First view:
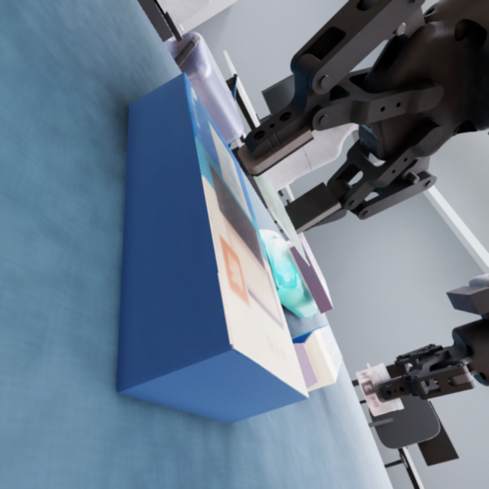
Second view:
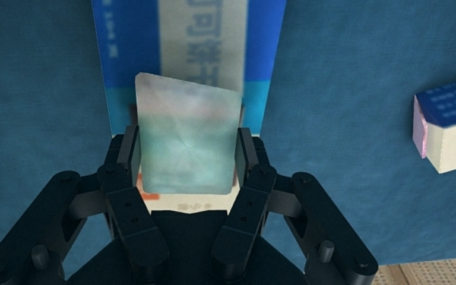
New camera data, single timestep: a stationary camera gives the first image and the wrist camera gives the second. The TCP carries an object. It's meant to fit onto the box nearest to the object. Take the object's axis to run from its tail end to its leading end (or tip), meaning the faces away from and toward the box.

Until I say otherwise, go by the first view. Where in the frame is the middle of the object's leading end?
(268, 197)

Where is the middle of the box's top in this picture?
(238, 210)

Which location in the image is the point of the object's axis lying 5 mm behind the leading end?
(275, 192)

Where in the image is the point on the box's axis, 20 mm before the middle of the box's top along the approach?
(267, 197)

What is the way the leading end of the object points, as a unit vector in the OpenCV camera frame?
[-0.85, 0.49, 0.20]

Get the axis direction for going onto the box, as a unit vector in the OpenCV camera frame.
[-0.89, 0.40, 0.21]

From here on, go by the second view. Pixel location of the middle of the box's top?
(188, 117)

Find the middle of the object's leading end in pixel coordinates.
(189, 140)

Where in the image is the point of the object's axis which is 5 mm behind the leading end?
(189, 145)

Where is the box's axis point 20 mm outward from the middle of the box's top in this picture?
(190, 138)

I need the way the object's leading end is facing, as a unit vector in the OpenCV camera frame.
[-0.07, -0.61, 0.79]

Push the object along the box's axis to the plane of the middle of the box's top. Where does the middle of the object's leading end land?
(187, 118)

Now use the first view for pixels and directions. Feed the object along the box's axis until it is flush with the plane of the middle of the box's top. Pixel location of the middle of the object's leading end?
(238, 211)

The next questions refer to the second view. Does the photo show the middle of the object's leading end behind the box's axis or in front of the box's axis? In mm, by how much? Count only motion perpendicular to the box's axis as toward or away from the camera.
0.7 mm behind

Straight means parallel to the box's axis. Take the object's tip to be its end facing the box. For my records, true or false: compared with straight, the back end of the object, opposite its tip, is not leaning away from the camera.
True

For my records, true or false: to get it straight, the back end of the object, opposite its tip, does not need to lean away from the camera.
False

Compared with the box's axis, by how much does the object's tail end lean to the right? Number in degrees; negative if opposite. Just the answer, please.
-3

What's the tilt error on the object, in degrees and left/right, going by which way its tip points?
3° right

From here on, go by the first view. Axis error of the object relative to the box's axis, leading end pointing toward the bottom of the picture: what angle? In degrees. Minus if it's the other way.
6
